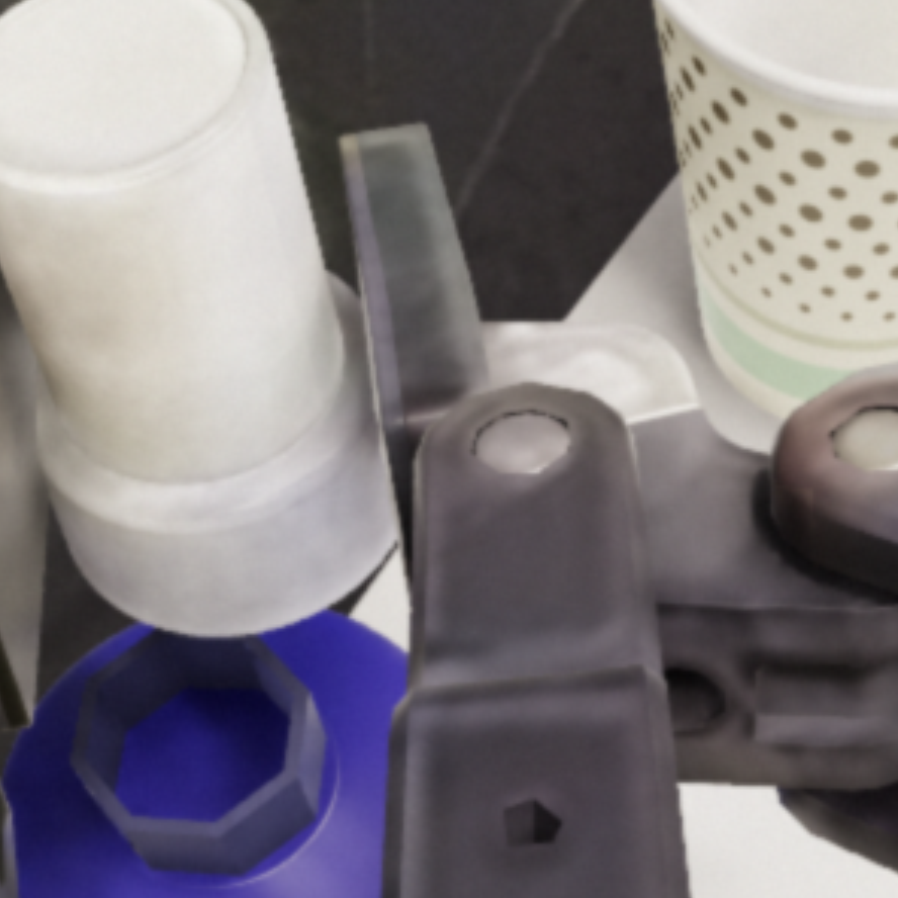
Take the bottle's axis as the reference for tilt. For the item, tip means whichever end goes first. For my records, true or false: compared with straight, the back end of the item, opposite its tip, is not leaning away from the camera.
False
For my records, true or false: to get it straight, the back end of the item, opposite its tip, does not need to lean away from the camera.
True
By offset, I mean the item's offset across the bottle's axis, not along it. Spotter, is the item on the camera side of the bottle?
No
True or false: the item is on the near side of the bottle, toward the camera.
False
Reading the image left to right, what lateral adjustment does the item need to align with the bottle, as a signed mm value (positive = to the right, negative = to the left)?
-12.1 mm
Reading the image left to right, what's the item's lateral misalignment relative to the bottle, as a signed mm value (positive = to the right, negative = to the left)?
+12.1 mm
